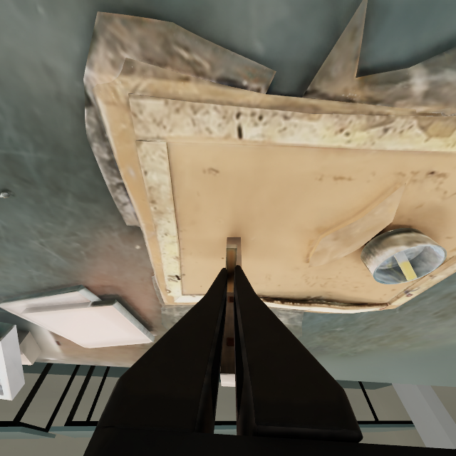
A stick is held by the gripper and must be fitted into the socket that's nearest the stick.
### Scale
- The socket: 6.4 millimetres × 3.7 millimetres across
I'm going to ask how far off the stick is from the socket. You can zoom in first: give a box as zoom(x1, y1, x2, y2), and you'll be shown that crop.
zoom(180, 220, 280, 320)
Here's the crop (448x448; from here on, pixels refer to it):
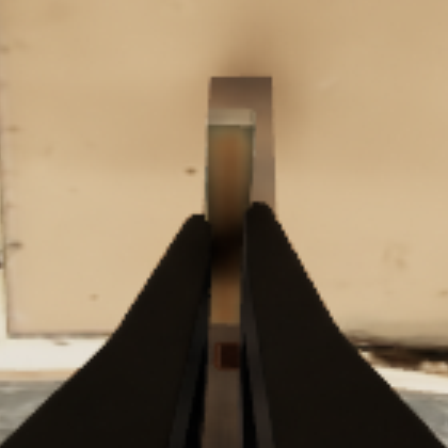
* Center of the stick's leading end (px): (225, 316)
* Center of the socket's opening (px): (239, 356)
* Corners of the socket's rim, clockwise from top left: (218, 343), (261, 344), (261, 368), (217, 367)
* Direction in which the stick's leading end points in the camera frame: [-0.01, 0.75, 0.66]
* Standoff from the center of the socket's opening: 3 mm
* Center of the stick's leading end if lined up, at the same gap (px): (240, 346)
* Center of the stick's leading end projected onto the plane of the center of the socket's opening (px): (224, 326)
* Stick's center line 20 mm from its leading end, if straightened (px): (225, 235)

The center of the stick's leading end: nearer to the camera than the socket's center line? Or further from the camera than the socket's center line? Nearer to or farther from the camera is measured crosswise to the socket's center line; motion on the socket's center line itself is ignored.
Further

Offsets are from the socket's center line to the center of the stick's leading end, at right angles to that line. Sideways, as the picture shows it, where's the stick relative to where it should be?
Too far left
